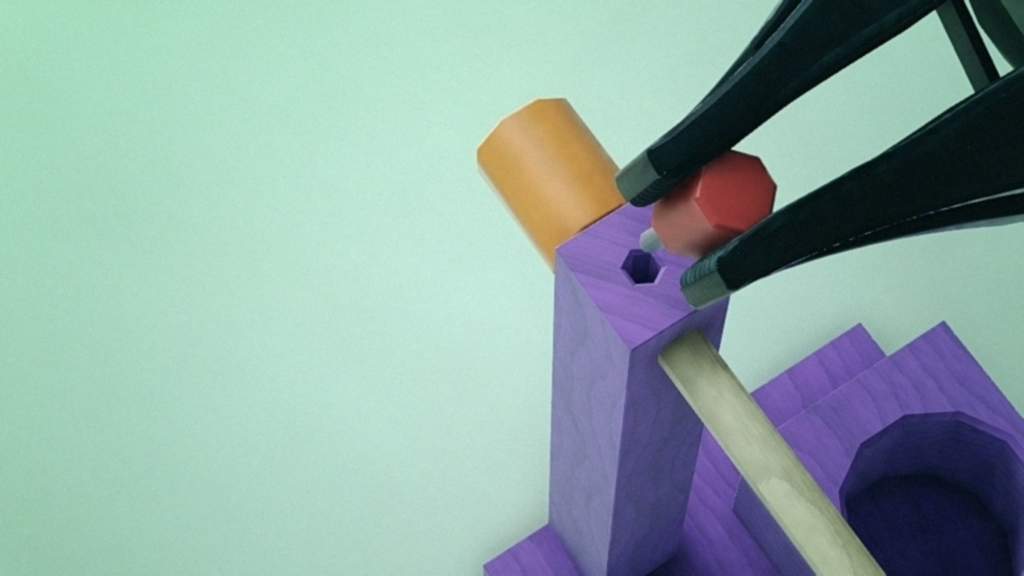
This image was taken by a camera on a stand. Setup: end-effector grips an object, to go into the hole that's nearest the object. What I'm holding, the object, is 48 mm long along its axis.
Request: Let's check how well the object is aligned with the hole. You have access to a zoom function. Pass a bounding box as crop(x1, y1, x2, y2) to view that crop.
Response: crop(520, 120, 740, 340)
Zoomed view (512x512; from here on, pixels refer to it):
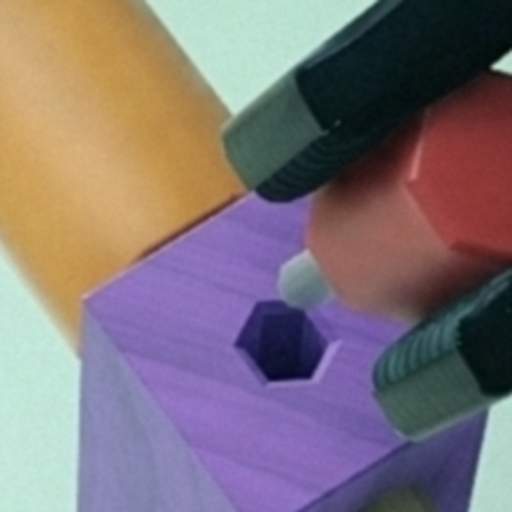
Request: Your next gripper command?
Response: Tilt the object's top 16° to the left and 12° further from the camera, pivoting on its leading end. Then guide it straight in.
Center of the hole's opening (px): (287, 343)
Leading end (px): (292, 290)
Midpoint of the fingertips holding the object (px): (383, 241)
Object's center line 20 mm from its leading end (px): (375, 241)
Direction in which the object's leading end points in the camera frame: [-0.24, 0.15, 0.96]
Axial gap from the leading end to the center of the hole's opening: 9.5 mm
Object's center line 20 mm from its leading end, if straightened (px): (305, 175)
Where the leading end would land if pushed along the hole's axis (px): (286, 341)
